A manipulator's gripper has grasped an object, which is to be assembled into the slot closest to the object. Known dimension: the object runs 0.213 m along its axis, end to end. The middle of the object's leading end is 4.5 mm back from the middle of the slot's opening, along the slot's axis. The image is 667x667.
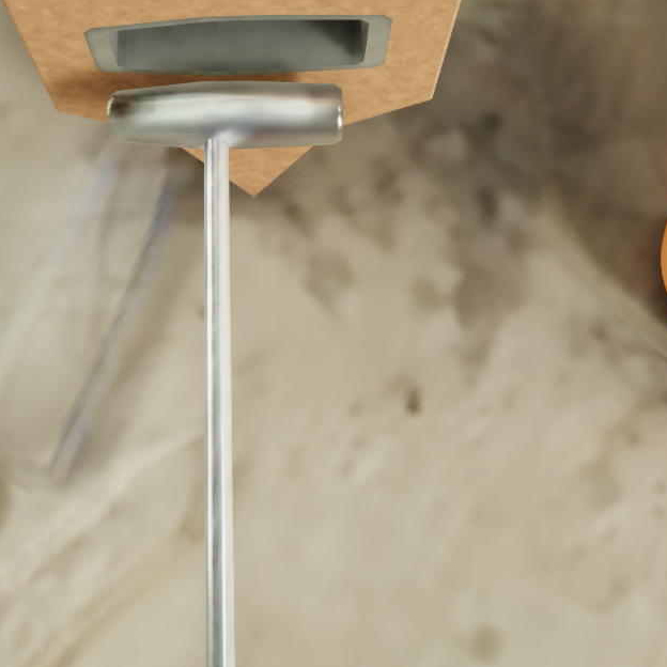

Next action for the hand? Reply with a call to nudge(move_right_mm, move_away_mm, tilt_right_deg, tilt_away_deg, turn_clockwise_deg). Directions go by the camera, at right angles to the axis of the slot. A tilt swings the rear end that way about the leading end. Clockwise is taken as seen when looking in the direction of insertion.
nudge(2.4, -4.5, 0, 1, 0)
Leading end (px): (226, 85)
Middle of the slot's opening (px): (240, 46)
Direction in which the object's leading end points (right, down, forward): [-0.04, -0.95, 0.31]
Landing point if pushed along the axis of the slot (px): (226, 61)
